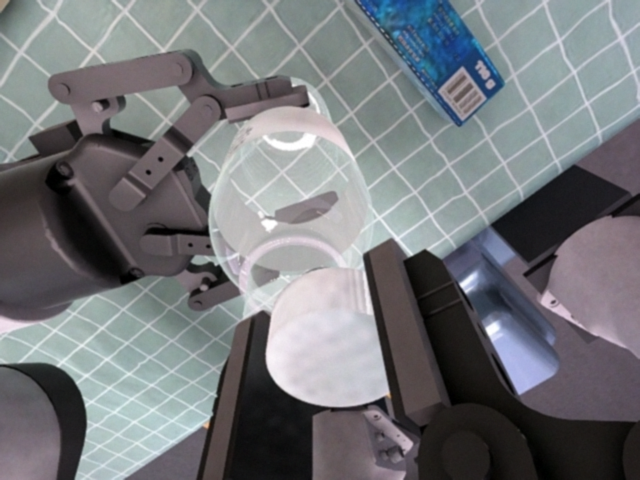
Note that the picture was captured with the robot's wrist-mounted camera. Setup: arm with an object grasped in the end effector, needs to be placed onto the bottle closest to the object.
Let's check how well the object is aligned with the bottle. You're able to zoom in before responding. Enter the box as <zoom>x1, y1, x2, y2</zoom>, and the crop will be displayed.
<zoom>180, 100, 510, 430</zoom>
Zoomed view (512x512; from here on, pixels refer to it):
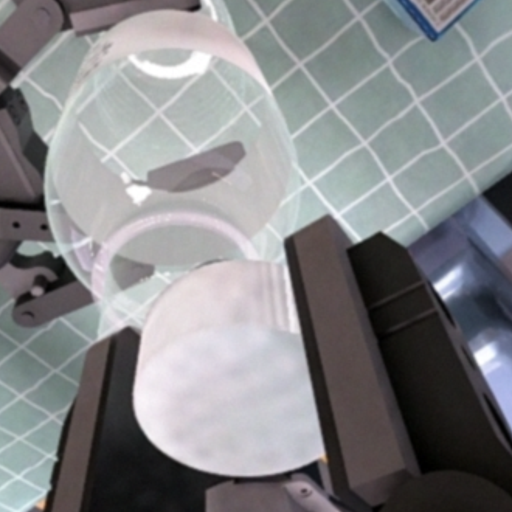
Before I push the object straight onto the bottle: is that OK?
Not yet. Swing the object's tail end 5° to the right, pivoting on its leading end. Shift the object 9.7 mm to the left and 2.6 mm further from the camera. Then guide it straight on.
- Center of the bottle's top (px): [180, 337]
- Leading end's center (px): [243, 337]
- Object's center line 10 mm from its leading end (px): [245, 391]
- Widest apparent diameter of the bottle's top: 164 px
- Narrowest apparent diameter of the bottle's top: 120 px
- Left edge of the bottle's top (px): [98, 346]
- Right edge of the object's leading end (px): [344, 334]
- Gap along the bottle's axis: 4.2 mm
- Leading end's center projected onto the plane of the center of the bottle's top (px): [240, 319]
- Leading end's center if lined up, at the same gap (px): [181, 356]
